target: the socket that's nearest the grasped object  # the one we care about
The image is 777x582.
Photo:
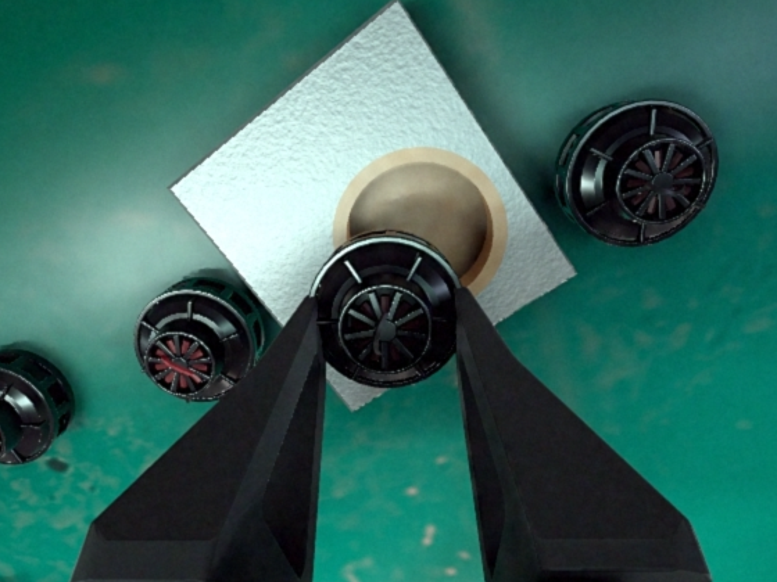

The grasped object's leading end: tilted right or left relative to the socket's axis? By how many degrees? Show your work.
Leading end at (386, 299)
30 mm back along its center line: (385, 336)
If it were straight, that would be at (384, 346)
The difference has a component of 0.7 px right
At about 4.63 px/mm, that's 0.7 / 4.63 = 0.2 mm
Its back end leans asin(0.2 / 30) = 0° that way
Final answer: 0°
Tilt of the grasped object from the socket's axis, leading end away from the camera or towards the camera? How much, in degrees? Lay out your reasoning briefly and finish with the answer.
Leading end at (386, 299)
30 mm back along its center line: (385, 336)
If it were straight, that would be at (384, 346)
The difference has a component of 9.4 px towards the camera
At about 4.24 px/mm, that's 9.4 / 4.24 = 2.2 mm
Its back end leans asin(2.2 / 30) = 4° that way, so its leading end points away from the camera
Final answer: 4° away
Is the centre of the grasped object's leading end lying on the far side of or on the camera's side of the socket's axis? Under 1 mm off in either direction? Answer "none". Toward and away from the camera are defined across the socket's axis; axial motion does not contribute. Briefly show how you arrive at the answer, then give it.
Leading end at (386, 299), socket at (419, 236)
Gap along the axis ≈ 6.1 mm
Pushed straight in, it lands at (387, 292)
Its miss has a component of 54.3 px away from the camera
Scale that way ≈ 3.51 px/mm
Offset = 54.3 / 3.51 = 15.5 mm
Final answer: Far side
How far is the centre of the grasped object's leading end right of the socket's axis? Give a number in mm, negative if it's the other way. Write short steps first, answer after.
Leading end at (386, 299), socket at (419, 236)
Gap along the axis ≈ 6.1 mm
Pushed straight in, it lands at (387, 292)
Its miss has a component of 34.2 px left
Scale that way ≈ 3.67 px/mm
Offset = 34.2 / 3.67 = 9.3 mm
Final answer: -9.3
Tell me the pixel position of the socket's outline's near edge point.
(416, 161)
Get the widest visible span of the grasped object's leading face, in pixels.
144
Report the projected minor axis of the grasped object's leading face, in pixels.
137
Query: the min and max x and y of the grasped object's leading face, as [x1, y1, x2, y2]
[316, 228, 459, 366]
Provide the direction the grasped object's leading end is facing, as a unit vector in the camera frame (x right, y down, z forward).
[0.07, -0.25, 0.96]
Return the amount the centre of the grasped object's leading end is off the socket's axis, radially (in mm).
18.0
